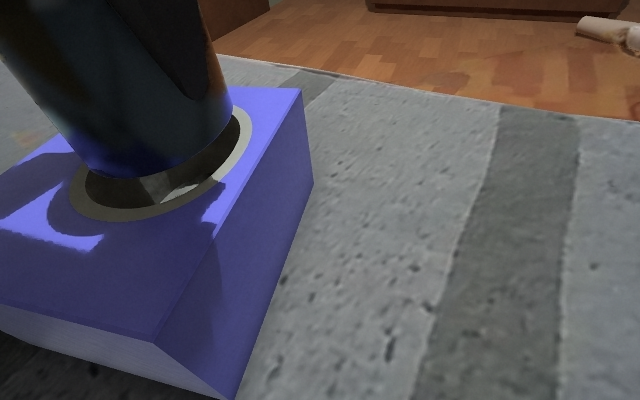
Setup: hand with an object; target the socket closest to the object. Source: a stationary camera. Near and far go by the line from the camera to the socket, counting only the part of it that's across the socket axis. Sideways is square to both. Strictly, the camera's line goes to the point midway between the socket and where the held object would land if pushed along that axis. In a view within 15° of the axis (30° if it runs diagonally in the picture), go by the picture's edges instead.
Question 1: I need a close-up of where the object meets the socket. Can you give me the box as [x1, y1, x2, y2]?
[10, 0, 400, 390]
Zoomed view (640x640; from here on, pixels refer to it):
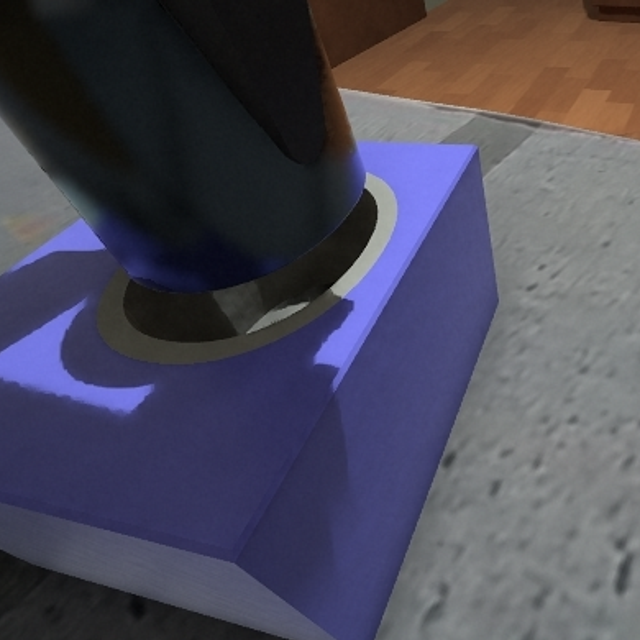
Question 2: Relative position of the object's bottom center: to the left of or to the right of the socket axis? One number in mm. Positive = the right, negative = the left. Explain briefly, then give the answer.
Bottom at (254, 208), socket at (259, 244)
Gap along the axis ≈ 5.8 mm
Pushed straight in, it lands at (271, 240)
Its miss has a component of 12.2 px to the right
Scale that way ≈ 6.91 px/mm
Offset = 12.2 / 6.91 = 1.8 mm
Answer: 1.8
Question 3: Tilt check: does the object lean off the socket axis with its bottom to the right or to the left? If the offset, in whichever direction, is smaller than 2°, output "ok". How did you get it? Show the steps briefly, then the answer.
Bottom at (254, 208)
20 mm back along its center line: (176, 62)
If it were straight, that would be at (178, 61)
The difference has a component of 2.3 px to the left
At about 9.21 px/mm, that's 2.3 / 9.21 = 0.2 mm
Its top leans asin(0.2 / 20) = 1° that way, so its bottom points to the right
Answer: ok
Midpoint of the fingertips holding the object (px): (213, 157)
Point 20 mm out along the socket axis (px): (189, 114)
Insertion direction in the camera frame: [0.08, 0.69, 0.72]
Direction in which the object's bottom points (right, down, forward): [0.10, 0.69, 0.72]
